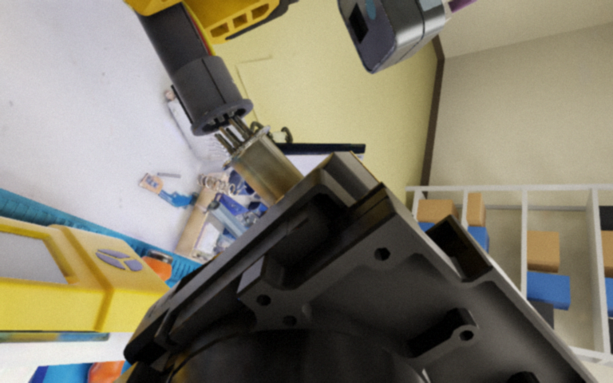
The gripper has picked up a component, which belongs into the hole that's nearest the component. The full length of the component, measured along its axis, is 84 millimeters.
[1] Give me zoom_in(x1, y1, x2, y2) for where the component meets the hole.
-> zoom_in(160, 100, 330, 270)
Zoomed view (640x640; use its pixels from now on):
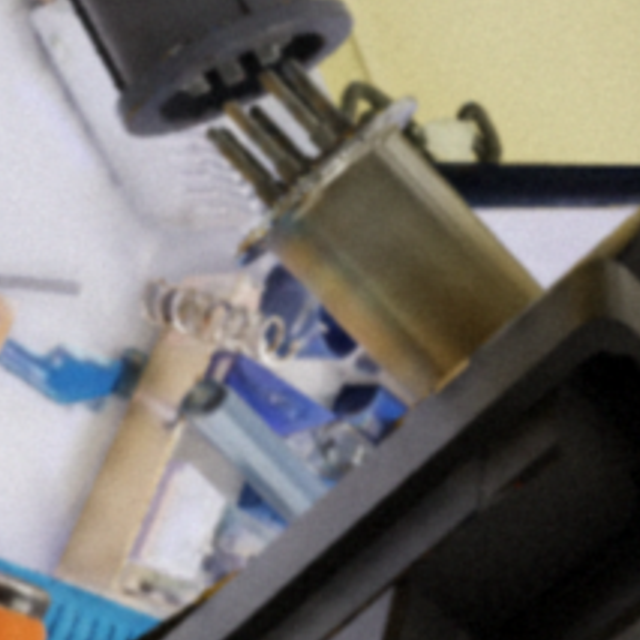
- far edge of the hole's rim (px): (251, 95)
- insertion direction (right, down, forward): [-0.46, -0.89, -0.07]
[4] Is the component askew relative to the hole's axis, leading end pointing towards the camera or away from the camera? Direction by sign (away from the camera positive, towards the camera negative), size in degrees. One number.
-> -1
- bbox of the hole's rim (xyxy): [159, 34, 323, 120]
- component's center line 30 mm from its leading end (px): (423, 285)
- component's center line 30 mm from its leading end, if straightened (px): (367, 324)
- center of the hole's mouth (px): (242, 78)
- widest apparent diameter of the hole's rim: 181 px
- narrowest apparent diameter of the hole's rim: 41 px
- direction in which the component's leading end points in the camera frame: [-0.67, -0.73, -0.12]
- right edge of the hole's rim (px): (323, 39)
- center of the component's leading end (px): (247, 97)
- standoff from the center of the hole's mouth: 2.7 mm
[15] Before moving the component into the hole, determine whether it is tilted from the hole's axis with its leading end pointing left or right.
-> left
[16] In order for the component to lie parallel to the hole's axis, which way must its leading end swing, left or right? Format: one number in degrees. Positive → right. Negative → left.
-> 16
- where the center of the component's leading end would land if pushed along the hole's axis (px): (236, 76)
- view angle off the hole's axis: 77°
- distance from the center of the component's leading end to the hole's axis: 2.3 mm
